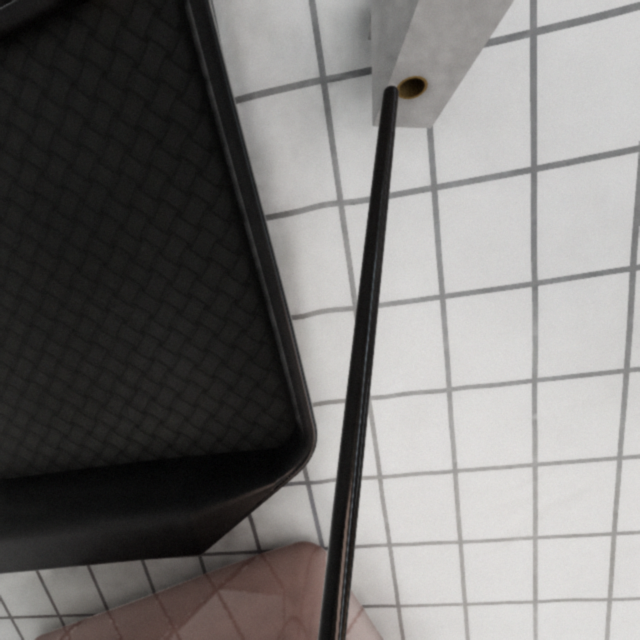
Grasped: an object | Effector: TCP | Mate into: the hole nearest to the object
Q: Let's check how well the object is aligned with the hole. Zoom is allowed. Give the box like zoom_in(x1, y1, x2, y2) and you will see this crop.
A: zoom_in(270, 0, 510, 240)
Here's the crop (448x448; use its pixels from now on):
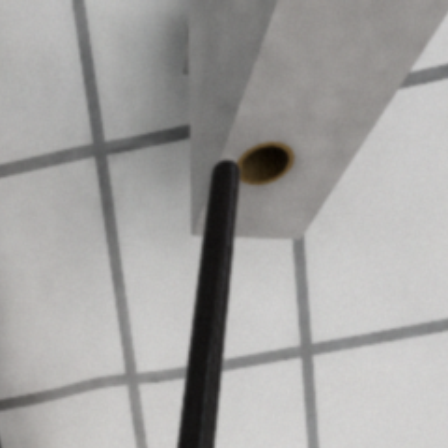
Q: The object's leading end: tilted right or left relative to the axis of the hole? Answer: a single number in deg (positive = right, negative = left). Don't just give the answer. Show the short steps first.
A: Leading end at (226,167)
20 mm back along its center line: (210,310)
If it were straight, that would be at (228,311)
The difference has a component of 17.6 px left
At about 7.61 px/mm, that's 17.6 / 7.61 = 2.3 mm
Its rear end leans asin(2.3 / 20) = 7° that way, so its leading end points right
So: 7
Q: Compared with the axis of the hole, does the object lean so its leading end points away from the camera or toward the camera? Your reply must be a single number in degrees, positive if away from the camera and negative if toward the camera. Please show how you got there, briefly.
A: If it were straight, the object would be seen about 53° from end-on
It's seen about 52° from end-on
Its rear end leans 53 - 52 = 1° toward the camera, so its leading end points away from the camera
So: 1
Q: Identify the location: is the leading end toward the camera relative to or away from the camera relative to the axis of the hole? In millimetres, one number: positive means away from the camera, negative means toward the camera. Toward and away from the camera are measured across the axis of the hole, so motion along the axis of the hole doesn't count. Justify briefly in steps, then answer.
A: Leading end at (226,167), hole at (264,164)
Gap along the axis ≈ 5.8 mm
Pushed straight in, it lands at (225,126)
Its miss has a component of 45.7 px toward the camera
Scale that way ≈ 5.34 px/mm
Offset = 45.7 / 5.34 = 8.6 mm
So: -8.6
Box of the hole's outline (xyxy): [240, 146, 289, 181]
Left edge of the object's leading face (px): (211,168)
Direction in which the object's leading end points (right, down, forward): [0.11, -0.99, 0.04]
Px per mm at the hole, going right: 7.1
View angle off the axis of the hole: 53°
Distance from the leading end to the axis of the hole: 10.0 mm
